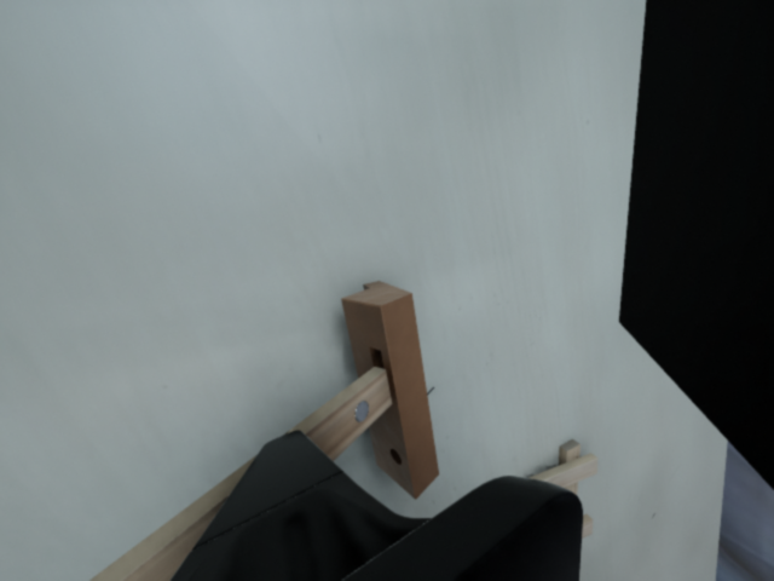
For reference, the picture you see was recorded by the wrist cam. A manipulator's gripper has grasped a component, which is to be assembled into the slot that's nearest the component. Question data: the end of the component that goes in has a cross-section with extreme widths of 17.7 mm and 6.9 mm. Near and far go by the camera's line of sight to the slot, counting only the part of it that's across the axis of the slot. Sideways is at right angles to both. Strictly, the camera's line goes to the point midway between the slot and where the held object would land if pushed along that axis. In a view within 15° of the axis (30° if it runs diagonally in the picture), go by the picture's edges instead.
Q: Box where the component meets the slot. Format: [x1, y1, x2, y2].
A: [280, 340, 420, 480]
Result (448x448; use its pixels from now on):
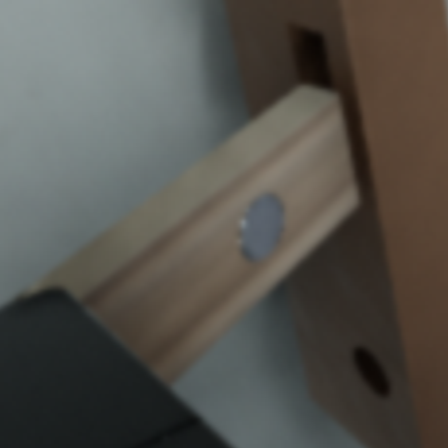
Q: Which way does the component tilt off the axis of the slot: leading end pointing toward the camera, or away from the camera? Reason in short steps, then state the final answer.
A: If it were straight, the component would be seen about 62° from end-on
It's seen about 53° from end-on
Its rear end leans 62 - 53 = 9° toward the camera, so its leading end points away from the camera
So: away
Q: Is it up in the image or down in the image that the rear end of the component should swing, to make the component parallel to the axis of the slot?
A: up
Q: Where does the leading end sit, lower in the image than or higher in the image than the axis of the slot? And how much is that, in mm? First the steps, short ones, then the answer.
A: Leading end at [331, 143], slot at [316, 87]
Gap along the axis ≈ 1.5 mm
Pushed straight in, it lands at [339, 138]
Its miss has a component of 55.4 px down in the image
Scale that way ≈ 7.21 px/mm
Offset = 55.4 / 7.21 = 7.7 mm
So: lower, 7.7 mm
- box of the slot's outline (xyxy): [286, 20, 345, 155]
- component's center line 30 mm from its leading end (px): [171, 281]
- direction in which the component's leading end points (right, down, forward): [0.61, -0.28, 0.74]
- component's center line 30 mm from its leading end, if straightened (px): [144, 263]
